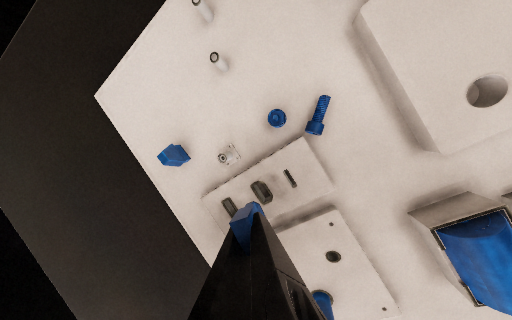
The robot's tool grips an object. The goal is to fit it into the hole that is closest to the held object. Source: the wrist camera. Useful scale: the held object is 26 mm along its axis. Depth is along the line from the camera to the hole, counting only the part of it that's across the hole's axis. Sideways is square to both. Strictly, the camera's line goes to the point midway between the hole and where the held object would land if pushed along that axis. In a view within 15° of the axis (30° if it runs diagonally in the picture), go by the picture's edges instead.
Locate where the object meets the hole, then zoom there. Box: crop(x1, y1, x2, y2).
crop(200, 160, 300, 260)
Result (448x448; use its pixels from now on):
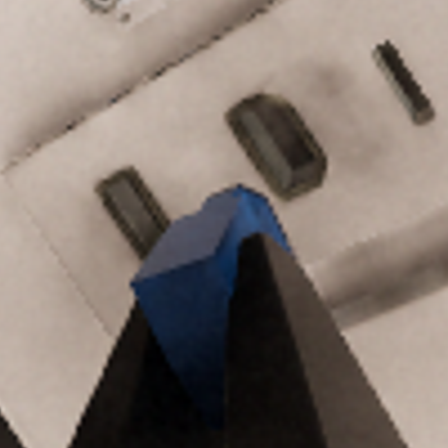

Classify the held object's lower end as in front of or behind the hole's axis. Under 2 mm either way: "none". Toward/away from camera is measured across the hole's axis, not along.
none

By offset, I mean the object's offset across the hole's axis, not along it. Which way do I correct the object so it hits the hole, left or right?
left

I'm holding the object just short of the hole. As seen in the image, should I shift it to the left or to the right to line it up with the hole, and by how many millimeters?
To the left, 2.7 mm

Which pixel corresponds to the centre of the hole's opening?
(280, 144)

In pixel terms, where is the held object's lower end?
(257, 235)

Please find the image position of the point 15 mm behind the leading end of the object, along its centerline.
(231, 293)

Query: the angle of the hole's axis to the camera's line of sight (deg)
26

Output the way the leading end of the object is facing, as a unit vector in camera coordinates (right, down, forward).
[0.24, -0.18, 0.95]

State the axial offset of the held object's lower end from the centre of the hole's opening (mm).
31.3

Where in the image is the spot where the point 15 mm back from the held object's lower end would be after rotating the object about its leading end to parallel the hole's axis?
(232, 295)

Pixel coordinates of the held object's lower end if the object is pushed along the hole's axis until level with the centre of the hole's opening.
(291, 151)

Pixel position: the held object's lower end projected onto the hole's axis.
(242, 226)
